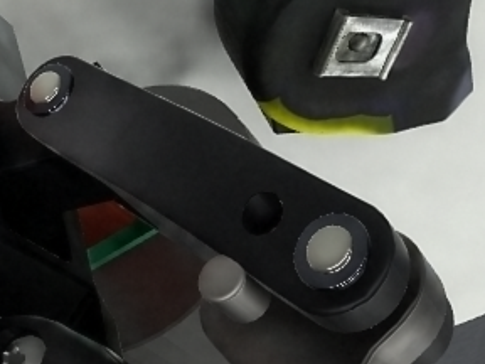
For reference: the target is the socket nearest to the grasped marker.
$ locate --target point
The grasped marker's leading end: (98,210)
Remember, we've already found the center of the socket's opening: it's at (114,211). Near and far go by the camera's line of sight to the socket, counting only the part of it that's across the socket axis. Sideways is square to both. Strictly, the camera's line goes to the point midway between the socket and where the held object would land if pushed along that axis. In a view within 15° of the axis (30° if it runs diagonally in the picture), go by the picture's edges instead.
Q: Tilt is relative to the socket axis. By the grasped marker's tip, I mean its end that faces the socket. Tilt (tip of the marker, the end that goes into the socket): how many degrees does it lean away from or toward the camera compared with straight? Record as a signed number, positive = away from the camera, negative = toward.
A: 3.9°

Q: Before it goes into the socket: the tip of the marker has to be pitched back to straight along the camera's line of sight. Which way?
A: Toward the lens

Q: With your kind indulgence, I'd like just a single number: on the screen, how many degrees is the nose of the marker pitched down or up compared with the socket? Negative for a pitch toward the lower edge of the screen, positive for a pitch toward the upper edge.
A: +2.7°

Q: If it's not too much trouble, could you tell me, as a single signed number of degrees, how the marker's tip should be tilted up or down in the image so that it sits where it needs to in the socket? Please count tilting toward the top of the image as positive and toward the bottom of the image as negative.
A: -2.7°

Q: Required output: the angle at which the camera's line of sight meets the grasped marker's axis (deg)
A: 41.1 deg

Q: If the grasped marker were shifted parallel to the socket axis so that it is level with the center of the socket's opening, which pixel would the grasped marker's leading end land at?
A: (104,214)
